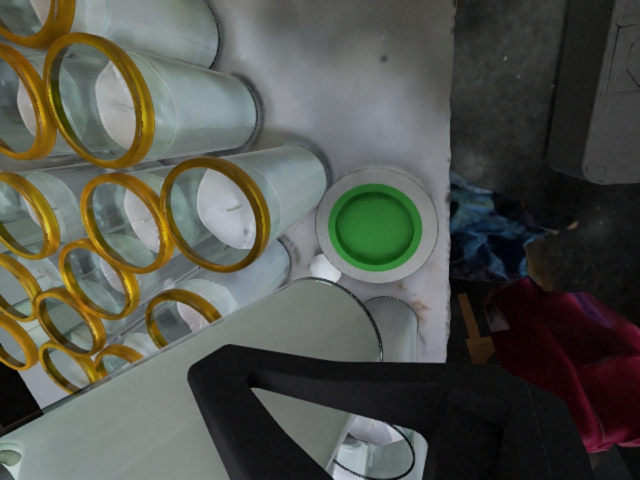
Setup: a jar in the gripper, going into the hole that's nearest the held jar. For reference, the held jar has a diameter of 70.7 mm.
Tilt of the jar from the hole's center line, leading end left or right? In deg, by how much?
15.1° right

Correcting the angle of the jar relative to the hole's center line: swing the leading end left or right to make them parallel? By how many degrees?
15.1° left

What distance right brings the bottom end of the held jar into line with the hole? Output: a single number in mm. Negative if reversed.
+7

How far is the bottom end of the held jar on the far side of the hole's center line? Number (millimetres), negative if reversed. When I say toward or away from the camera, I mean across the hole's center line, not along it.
+22

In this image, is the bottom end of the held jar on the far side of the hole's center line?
Yes

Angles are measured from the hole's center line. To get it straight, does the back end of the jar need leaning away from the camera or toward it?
Away from the camera

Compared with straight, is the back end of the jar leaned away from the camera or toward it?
Toward the camera

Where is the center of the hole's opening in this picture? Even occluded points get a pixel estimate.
[373, 230]

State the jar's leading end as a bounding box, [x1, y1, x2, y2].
[269, 276, 383, 399]

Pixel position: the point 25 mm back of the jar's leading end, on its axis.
[295, 362]

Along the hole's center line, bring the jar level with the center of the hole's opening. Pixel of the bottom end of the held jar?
[358, 247]

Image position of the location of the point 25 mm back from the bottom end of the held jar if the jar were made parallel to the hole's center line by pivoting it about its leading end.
[306, 373]
